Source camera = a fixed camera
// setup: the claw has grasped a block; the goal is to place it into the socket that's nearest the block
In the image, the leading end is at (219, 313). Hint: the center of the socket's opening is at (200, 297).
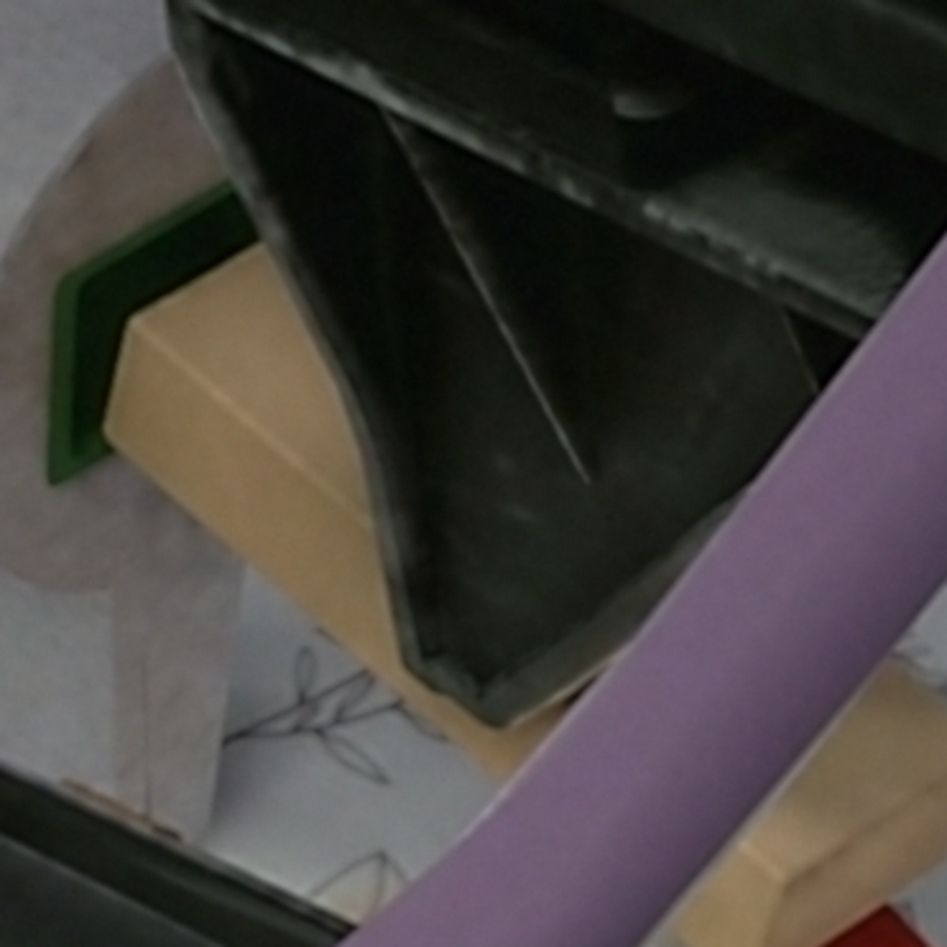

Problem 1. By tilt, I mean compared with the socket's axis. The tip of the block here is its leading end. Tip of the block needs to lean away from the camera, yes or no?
Yes

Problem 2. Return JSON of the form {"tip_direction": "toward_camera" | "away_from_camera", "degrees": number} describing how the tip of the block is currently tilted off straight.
{"tip_direction": "toward_camera", "degrees": 6}

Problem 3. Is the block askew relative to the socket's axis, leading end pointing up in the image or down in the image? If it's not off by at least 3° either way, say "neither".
up
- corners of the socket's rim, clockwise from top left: (76, 283), (332, 132), (319, 311), (68, 464)
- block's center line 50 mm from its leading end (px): (646, 679)
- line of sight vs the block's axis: 65°
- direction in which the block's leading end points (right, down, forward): [-0.67, -0.60, 0.44]
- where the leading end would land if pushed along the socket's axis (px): (195, 298)
